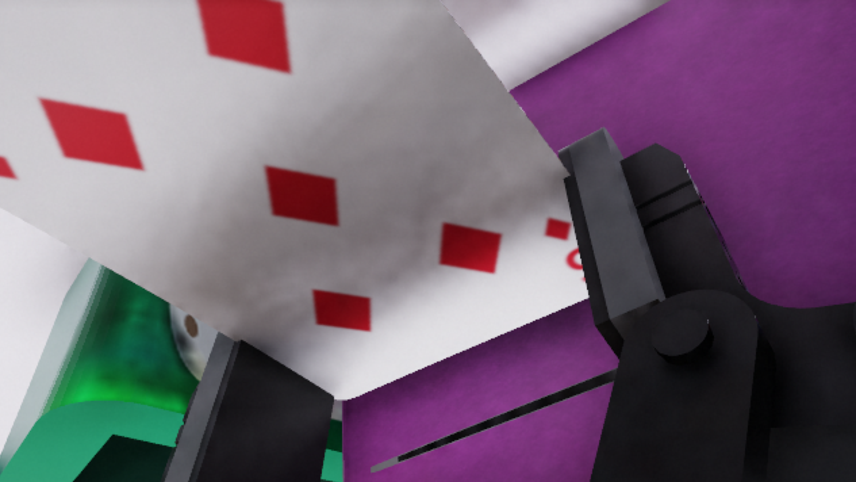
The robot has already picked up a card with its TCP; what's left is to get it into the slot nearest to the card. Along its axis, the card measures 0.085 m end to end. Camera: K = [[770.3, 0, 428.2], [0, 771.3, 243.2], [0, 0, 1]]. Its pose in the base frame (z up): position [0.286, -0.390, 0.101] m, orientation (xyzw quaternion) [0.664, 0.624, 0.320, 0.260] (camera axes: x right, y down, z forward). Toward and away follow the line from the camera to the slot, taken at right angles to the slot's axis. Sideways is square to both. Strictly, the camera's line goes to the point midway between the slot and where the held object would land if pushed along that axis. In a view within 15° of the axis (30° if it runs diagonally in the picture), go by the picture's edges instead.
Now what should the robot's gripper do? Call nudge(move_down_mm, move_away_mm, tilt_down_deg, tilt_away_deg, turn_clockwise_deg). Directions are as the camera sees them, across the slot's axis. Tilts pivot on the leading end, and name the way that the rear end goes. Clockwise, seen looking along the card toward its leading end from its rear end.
nudge(0.1, -10.8, 0, 1, 0)
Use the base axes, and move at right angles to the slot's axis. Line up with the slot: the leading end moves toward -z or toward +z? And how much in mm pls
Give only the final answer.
9.2 mm +z
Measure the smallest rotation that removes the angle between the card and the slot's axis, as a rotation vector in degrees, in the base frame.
[1, -1, 0]
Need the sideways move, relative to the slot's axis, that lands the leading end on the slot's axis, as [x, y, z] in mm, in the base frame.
[-3.1, 4.9, 9.2]
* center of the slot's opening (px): (546, 400)
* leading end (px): (478, 343)
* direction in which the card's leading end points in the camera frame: [0.55, 0.50, 0.67]
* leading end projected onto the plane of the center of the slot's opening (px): (504, 365)
